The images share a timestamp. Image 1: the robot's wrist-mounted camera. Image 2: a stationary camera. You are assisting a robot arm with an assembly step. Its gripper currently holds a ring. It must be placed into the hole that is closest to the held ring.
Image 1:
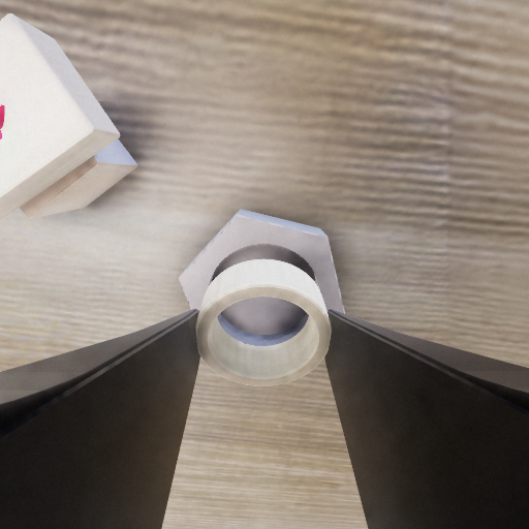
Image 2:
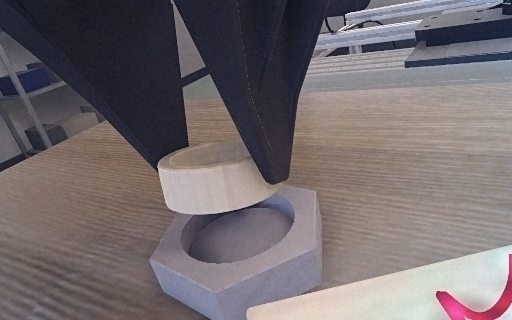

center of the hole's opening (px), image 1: (263, 298)
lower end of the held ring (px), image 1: (263, 311)
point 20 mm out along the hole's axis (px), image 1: (263, 322)
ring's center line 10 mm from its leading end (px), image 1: (263, 331)
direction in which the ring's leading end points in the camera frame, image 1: [-0.01, -0.49, 0.87]
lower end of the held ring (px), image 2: (224, 190)
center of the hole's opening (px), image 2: (237, 222)
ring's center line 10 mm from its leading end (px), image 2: (219, 164)
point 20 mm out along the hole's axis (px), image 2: (223, 178)
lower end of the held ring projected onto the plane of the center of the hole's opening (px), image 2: (235, 226)
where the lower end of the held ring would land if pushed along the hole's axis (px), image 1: (263, 292)
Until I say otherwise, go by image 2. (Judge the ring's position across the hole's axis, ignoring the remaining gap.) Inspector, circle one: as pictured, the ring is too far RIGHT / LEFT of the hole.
Left
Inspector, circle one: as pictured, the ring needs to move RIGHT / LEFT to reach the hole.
Right
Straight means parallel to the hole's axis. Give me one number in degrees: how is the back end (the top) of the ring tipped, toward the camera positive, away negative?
-9°
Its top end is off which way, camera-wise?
Away from the camera.
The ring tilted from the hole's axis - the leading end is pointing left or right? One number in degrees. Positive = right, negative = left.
-6
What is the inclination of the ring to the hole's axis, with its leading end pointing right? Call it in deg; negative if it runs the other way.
-6
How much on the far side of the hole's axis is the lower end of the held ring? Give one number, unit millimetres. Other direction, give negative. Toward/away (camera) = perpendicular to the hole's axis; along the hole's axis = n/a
-2.0
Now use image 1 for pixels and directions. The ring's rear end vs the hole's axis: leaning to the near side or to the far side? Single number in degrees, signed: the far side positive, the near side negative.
+11
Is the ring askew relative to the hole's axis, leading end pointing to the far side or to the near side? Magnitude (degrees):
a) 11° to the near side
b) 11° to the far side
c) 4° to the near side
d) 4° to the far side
a
